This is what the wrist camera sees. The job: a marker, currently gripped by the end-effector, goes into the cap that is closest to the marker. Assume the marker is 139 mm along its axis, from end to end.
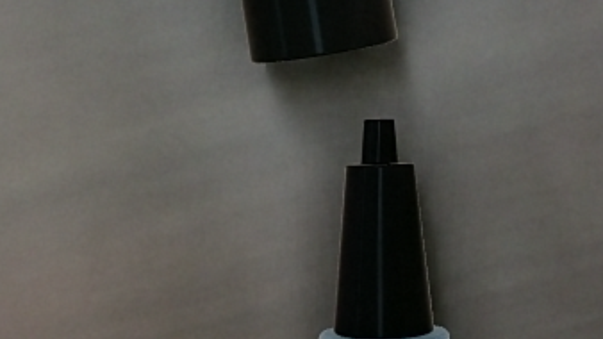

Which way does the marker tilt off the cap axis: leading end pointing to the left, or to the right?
right

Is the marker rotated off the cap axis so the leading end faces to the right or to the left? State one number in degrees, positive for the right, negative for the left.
+8

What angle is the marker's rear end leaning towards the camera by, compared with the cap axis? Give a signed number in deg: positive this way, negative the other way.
+7

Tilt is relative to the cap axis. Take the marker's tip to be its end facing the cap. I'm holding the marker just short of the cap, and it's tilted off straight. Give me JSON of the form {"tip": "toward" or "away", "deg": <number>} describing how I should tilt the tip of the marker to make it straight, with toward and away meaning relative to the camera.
{"tip": "toward", "deg": 7}

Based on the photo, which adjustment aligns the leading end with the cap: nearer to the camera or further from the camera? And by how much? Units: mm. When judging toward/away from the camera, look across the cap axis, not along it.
Hard to tell from this view: probably between 11.0 mm nearer and 4.0 mm further. I'd look again from closer, or from another side.
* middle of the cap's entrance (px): [324, 51]
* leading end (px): [378, 119]
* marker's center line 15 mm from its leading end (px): [381, 248]
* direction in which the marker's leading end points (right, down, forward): [-0.02, -0.99, -0.13]
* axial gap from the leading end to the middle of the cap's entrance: 8.8 mm
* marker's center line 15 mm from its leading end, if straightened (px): [398, 244]
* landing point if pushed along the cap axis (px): [366, 43]
